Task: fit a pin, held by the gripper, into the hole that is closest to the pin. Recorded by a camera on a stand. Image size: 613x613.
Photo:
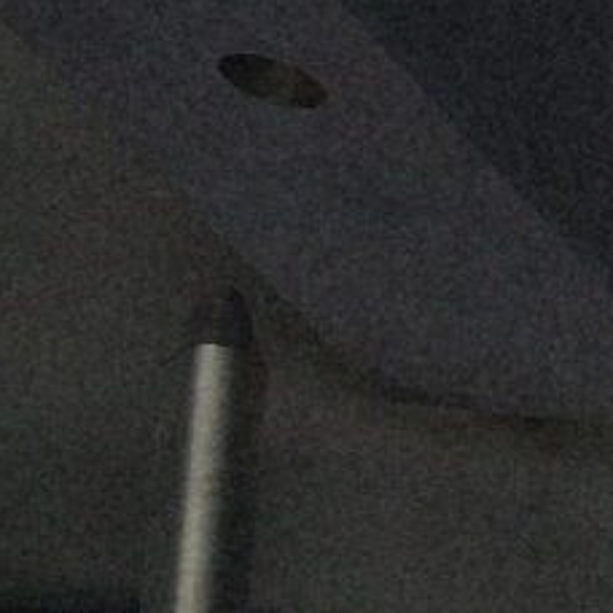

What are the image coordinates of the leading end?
(222, 294)
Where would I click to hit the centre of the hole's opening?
(272, 81)
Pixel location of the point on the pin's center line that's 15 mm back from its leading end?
(209, 446)
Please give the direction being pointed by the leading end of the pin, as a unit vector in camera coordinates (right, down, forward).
[0.08, -0.85, 0.52]
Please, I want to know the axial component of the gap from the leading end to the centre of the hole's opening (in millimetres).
20.3
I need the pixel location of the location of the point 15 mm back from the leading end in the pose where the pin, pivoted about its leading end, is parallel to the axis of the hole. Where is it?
(168, 452)
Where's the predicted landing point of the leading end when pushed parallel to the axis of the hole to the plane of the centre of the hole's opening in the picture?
(294, 84)
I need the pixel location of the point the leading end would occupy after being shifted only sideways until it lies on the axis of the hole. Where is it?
(200, 290)
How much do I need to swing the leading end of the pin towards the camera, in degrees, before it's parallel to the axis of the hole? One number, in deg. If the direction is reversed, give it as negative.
12
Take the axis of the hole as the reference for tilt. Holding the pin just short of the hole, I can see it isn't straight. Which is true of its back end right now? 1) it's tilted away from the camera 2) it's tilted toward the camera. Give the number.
2
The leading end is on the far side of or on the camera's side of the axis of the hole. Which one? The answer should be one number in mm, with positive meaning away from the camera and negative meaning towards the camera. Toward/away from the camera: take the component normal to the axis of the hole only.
-1.0
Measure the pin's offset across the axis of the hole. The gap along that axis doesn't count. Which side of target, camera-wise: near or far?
Near.
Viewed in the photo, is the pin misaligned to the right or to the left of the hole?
Right
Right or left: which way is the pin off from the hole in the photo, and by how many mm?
Right, 1.9 mm
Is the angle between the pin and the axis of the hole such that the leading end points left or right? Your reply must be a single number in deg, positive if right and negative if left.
-12
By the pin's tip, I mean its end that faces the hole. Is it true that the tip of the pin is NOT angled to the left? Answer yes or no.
no
